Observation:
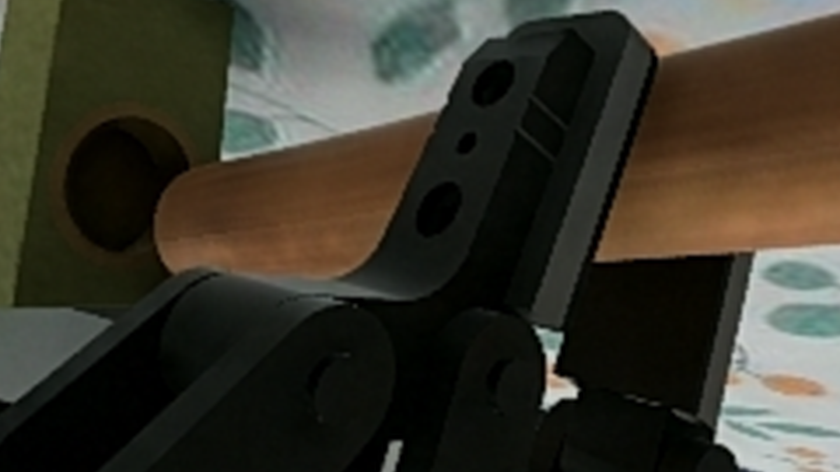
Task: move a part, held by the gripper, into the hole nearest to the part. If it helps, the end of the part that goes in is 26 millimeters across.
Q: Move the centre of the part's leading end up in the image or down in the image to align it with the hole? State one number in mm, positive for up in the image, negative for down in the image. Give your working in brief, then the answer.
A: Leading end at (206, 225), hole at (132, 184)
Gap along the axis ≈ 9.4 mm
Pushed straight in, it lands at (181, 228)
Its miss has a component of 50.4 px down in the image
Scale that way ≈ 4.6 px/mm
Offset = 50.4 / 4.6 = 11.0 mm
Final answer: 11.0

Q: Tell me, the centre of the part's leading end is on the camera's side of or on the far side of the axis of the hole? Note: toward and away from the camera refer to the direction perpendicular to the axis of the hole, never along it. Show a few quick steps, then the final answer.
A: Leading end at (206, 225), hole at (132, 184)
Gap along the axis ≈ 9.4 mm
Pushed straight in, it lands at (181, 228)
Its miss has a component of 45.6 px away from the camera
Scale that way ≈ 4.22 px/mm
Offset = 45.6 / 4.22 = 10.8 mm
Final answer: far side

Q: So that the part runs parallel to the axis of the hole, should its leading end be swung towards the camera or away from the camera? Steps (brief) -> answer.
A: If it were straight, the part would be seen about 34° from end-on
It's seen about 30° from end-on
Its tail end leans 34 - 30 = 4° towards the camera, so its leading end points away from the camera
Final answer: towards

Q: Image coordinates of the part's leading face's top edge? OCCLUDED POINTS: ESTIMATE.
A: (200, 166)

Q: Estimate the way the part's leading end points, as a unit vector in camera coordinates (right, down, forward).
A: [-0.75, 0.23, 0.62]
